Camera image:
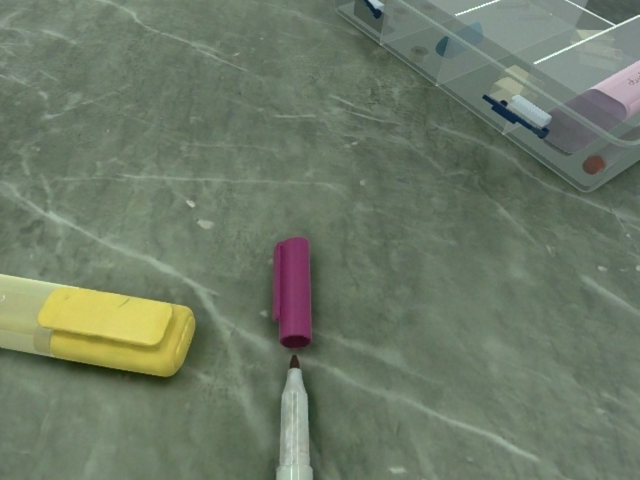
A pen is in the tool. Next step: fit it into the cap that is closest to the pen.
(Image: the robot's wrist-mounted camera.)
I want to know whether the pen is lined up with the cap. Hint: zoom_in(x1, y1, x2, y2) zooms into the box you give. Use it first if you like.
zoom_in(220, 310, 350, 440)
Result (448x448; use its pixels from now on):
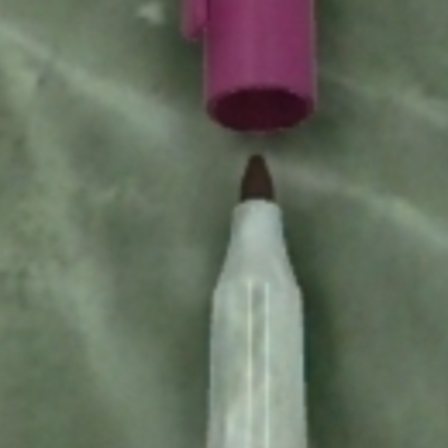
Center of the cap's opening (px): (260, 109)
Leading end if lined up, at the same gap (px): (261, 162)
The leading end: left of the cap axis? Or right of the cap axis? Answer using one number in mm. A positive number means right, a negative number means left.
-0.4
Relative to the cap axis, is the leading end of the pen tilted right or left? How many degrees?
Right, 1 degree
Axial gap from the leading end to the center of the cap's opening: 5.5 mm
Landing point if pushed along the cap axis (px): (256, 102)
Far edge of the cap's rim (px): (260, 130)
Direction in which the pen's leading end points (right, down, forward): [-0.03, -0.76, 0.65]
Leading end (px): (256, 155)
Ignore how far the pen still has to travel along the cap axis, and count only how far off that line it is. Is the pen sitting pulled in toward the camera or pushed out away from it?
Pulled in toward the camera, 1.6 mm.
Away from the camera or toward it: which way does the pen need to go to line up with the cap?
away
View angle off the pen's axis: 62 degrees
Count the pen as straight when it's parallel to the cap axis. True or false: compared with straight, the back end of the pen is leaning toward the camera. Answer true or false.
true
